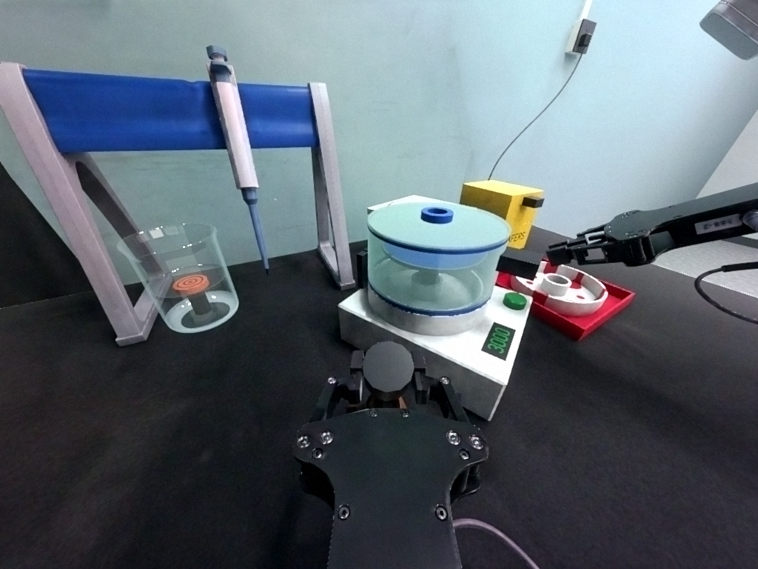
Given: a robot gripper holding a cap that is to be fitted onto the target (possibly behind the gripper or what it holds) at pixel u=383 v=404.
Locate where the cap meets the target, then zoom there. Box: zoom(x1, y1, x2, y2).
zoom(340, 320, 460, 440)
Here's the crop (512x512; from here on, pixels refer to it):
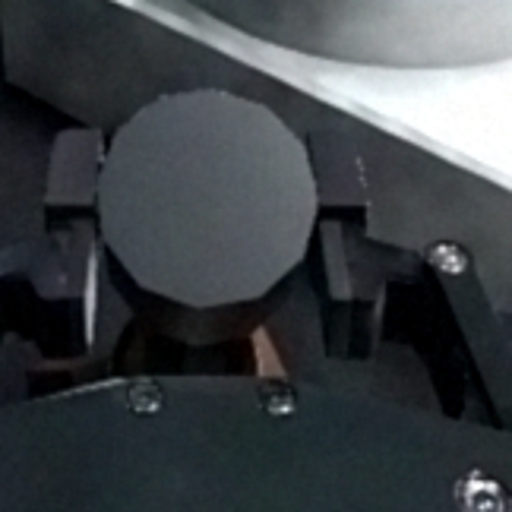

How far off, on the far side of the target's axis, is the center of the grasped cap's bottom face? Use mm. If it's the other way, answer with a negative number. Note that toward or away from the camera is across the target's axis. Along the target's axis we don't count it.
15.3

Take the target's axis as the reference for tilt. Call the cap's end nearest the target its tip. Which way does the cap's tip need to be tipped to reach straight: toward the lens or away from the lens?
Toward the lens, by 20°.

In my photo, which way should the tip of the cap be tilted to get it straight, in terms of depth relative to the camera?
Toward the camera

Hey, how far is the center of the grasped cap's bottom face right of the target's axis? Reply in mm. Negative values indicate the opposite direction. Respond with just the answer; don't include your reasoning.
2.1

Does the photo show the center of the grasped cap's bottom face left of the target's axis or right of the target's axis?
right

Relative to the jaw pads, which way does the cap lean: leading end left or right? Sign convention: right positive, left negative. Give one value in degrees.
0

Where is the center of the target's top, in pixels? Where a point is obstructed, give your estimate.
[185, 359]

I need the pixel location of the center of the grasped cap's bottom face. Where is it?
[203, 237]

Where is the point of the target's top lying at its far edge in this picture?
[188, 293]

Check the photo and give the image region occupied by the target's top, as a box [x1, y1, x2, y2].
[111, 294, 259, 433]

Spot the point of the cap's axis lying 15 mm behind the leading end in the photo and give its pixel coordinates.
[205, 207]

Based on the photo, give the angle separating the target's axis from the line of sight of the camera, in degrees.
32

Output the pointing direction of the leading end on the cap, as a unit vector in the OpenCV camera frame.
[0.00, 0.61, 0.79]

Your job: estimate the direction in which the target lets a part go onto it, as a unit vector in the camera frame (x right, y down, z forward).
[-0.01, 0.85, 0.53]

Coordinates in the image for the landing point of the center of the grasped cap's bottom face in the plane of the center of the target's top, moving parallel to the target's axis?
[201, 280]

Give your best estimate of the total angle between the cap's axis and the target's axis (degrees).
20
